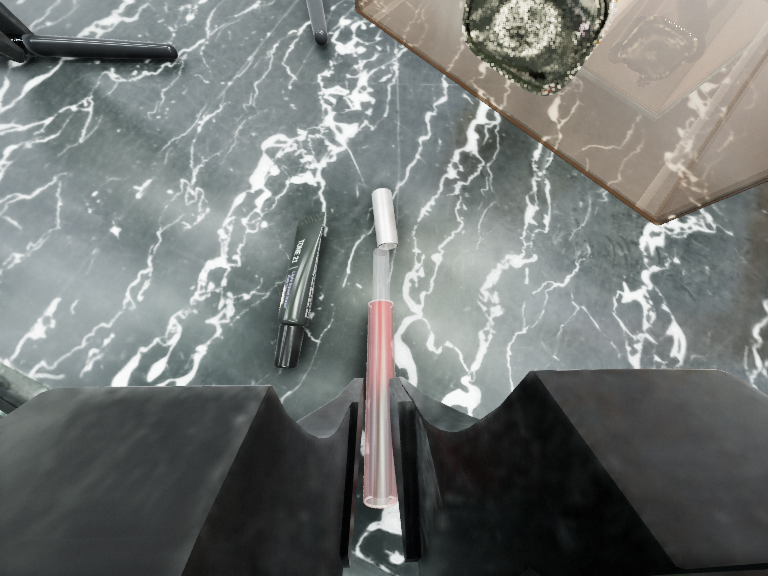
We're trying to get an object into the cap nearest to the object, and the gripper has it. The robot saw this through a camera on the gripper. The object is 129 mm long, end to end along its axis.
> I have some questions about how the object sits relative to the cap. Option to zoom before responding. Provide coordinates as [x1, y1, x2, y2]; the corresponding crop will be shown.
[310, 210, 410, 310]
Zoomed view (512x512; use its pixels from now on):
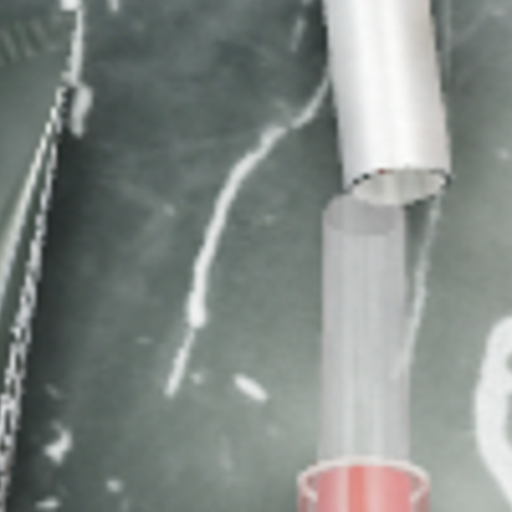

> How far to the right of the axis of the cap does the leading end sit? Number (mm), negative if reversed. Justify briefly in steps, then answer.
Leading end at (364, 214), cap at (399, 187)
Gap along the axis ≈ 4.0 mm
Pushed straight in, it lands at (361, 185)
Its miss has a component of 37.1 px to the left
Scale that way ≈ 7.71 px/mm
Offset = 37.1 / 7.71 = 4.8 mm
Answer: -4.8

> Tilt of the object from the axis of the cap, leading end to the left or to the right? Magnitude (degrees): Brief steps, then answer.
Leading end at (364, 214)
30 mm back along its center line: (363, 428)
If it were straight, that would be at (390, 443)
The difference has a component of 23.2 px to the left
At about 8.27 px/mm, that's 23.2 / 8.27 = 2.8 mm
Its tail end leans asin(2.8 / 30) = 5° that way, so its leading end points to the right
Answer: Right, 5 degrees

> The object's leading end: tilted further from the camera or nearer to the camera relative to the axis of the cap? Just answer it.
Further

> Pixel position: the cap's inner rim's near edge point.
(397, 169)

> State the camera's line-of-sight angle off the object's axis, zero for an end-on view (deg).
56 degrees

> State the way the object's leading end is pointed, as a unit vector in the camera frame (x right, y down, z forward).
[0.00, -0.90, 0.43]
